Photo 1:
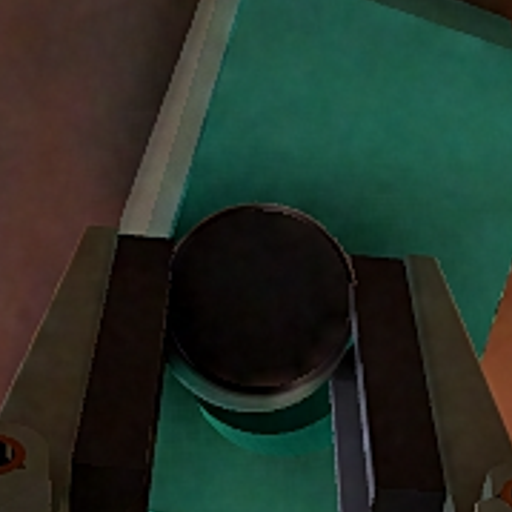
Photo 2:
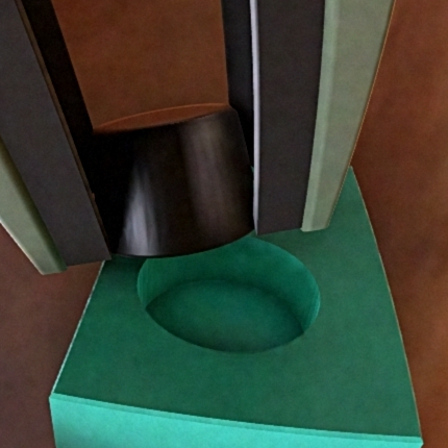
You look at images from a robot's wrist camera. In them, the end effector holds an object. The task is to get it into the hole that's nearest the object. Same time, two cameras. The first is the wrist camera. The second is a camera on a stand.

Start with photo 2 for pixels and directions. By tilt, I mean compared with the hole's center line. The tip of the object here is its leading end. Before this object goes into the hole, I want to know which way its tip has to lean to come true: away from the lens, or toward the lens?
Away from the lens

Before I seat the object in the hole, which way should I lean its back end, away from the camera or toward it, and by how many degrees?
Toward the camera, by 14 degrees.

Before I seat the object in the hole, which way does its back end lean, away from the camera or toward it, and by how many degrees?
Away from the camera, by 14 degrees.

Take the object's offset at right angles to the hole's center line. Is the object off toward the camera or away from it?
away

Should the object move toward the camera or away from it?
toward

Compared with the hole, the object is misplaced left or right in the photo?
Left

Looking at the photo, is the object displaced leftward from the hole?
Yes

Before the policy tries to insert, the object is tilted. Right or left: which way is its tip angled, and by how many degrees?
Right, 13 degrees
